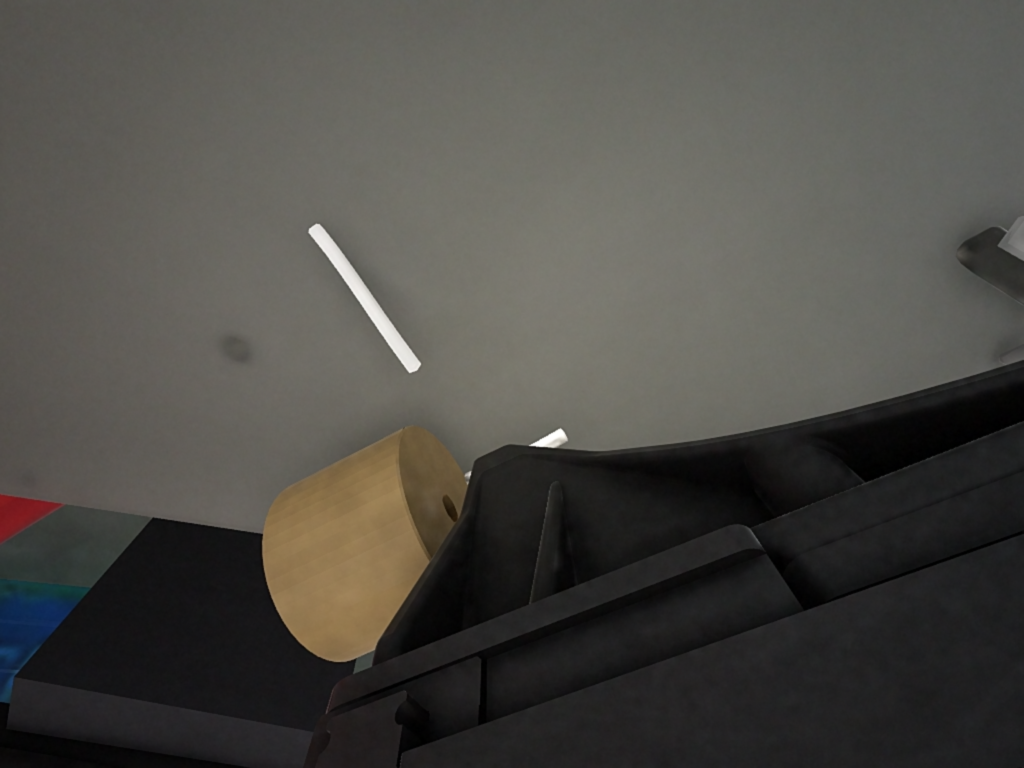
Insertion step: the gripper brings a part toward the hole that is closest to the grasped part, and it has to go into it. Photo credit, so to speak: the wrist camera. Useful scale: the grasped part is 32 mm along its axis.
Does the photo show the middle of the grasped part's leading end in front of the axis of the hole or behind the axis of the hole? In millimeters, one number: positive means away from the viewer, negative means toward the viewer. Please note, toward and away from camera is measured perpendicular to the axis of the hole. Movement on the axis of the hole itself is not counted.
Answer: 1.8
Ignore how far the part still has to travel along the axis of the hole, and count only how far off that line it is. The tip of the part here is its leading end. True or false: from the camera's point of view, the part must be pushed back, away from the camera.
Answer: False
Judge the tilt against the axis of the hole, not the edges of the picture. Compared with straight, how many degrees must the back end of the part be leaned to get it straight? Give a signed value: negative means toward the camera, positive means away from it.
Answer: +6°
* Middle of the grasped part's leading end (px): (467,479)
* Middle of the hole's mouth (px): (450,507)
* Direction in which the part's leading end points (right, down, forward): [-0.87, 0.44, 0.23]
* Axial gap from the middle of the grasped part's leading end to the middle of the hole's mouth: 7.5 mm
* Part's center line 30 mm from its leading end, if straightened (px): (560,435)
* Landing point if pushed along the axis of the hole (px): (445,490)
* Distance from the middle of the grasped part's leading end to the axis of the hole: 5.4 mm
